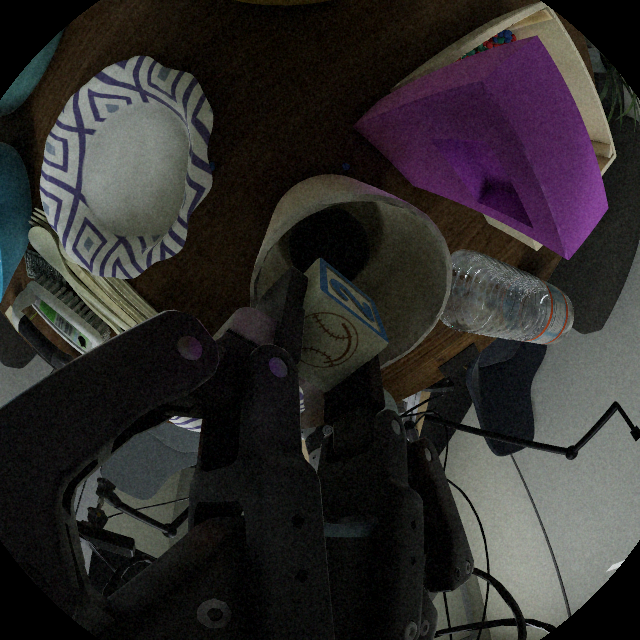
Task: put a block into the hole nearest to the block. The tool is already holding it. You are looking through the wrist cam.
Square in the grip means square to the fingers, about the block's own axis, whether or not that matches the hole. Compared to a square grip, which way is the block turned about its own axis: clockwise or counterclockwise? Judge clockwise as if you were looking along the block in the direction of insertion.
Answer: counterclockwise

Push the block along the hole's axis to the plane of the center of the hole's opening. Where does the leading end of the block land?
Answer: [480, 167]

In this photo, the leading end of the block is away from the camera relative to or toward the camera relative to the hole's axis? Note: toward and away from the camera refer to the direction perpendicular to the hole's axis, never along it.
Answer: toward

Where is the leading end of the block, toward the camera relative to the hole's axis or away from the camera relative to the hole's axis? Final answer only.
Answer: toward

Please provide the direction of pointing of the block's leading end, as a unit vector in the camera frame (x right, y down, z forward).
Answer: [0.64, -0.65, -0.40]

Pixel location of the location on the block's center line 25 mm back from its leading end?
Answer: [306, 341]

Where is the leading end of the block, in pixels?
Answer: [352, 296]

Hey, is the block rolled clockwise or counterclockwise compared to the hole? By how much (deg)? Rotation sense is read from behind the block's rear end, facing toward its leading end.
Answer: counterclockwise, 6.9 degrees

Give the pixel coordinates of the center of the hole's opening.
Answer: [481, 178]

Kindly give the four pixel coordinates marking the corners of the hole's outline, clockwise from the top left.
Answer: [428, 138], [485, 139], [533, 228], [477, 203]

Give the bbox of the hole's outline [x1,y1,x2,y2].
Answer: [428, 138, 533, 228]

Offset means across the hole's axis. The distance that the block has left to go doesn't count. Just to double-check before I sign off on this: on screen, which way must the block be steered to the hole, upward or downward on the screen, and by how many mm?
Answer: Downward, 2.9 mm

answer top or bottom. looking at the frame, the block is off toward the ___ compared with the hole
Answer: top

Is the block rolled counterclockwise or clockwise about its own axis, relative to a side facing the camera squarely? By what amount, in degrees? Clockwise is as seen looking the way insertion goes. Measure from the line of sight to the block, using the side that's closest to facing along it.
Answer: clockwise, 22.2 degrees

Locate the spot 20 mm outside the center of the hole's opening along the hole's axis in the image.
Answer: [445, 214]
